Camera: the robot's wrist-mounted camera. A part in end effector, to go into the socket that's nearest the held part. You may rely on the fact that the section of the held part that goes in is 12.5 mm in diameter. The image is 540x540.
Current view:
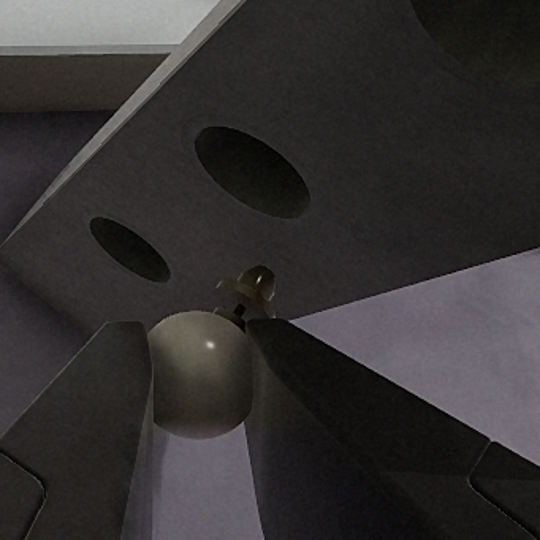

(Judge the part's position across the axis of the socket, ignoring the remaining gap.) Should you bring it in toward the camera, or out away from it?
Out away from it
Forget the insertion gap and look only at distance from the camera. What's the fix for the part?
Move it away from the camera.
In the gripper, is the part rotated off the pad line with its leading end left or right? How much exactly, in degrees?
Right, 36°
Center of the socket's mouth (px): [251, 173]
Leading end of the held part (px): [266, 270]
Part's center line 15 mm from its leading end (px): [191, 382]
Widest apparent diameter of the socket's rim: 134 px
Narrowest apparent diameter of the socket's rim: 62 px
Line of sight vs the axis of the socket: 63°
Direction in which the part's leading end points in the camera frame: [0.58, -0.73, 0.35]
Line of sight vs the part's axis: 67°
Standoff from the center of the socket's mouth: 0.95 cm
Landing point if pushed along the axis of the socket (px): [311, 205]
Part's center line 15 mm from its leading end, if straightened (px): [190, 382]
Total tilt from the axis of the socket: 0°
